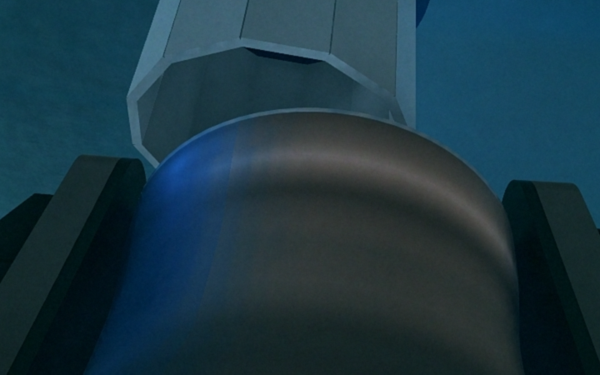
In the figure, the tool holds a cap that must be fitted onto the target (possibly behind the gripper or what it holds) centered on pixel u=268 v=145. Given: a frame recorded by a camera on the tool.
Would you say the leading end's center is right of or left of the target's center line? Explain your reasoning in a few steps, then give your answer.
Leading end at (318, 263), target at (268, 145)
Gap along the axis ≈ 17.6 mm
Pushed straight on, it lands at (329, 151)
Its miss has a component of 60.6 px right
Scale that way ≈ 7.08 px/mm
Offset = 60.6 / 7.08 = 8.6 mm
Answer: Right
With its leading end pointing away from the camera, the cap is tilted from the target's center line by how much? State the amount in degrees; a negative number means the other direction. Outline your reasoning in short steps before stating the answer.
If it were straight, the cap would be seen about 63° from end-on
It's seen about 48° from end-on
Its rear end leans 63 - 48 = 15° toward the camera, so its leading end points away from the camera
Answer: +15
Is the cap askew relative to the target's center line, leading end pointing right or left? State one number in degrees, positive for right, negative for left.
+1
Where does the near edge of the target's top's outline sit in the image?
(275, 39)
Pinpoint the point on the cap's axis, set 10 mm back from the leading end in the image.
(312, 329)
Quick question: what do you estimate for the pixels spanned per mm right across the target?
7.1
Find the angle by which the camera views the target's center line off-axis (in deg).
53
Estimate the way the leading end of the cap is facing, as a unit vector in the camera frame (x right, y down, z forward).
[0.10, -0.64, 0.76]
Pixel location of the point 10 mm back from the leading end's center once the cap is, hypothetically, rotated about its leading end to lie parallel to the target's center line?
(310, 340)
